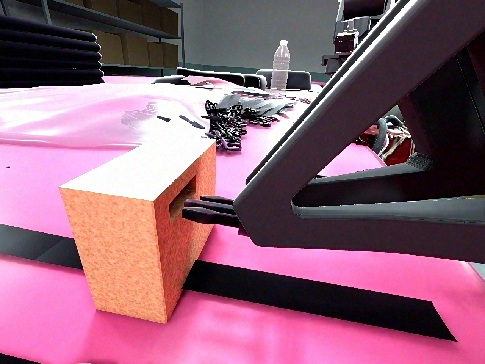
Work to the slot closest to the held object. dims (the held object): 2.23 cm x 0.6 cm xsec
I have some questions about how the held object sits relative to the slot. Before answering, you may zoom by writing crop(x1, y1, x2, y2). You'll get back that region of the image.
crop(130, 140, 250, 260)
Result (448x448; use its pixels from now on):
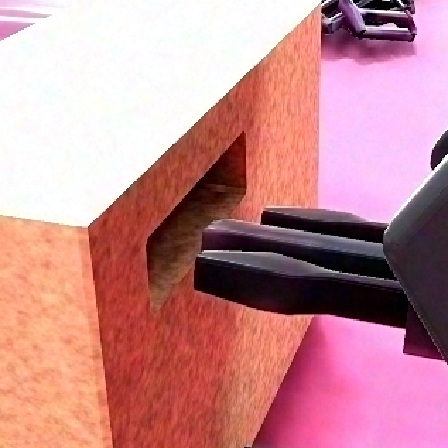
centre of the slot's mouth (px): [203, 213]
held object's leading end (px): [207, 239]
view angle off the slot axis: 69.7°
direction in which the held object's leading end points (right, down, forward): [-0.98, -0.15, 0.12]
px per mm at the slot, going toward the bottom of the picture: 10.2
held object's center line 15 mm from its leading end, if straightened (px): [368, 262]
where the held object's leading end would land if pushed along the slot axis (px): [177, 234]
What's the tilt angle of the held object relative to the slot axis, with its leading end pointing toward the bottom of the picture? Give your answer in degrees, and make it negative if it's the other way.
-1.0
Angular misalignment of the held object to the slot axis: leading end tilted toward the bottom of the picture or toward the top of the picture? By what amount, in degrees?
up, 1.0°
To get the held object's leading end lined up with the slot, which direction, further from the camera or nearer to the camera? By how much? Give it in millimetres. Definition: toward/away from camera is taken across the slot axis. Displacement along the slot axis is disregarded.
further, 5.7 mm
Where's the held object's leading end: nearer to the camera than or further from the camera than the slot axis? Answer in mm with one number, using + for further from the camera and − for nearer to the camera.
-5.7
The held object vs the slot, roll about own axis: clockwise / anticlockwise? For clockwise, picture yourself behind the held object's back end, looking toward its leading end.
clockwise
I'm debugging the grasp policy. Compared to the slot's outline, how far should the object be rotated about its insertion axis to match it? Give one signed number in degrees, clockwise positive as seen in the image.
-15.1°
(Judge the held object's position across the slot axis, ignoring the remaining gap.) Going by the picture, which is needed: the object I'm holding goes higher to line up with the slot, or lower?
higher
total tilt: 1.0°
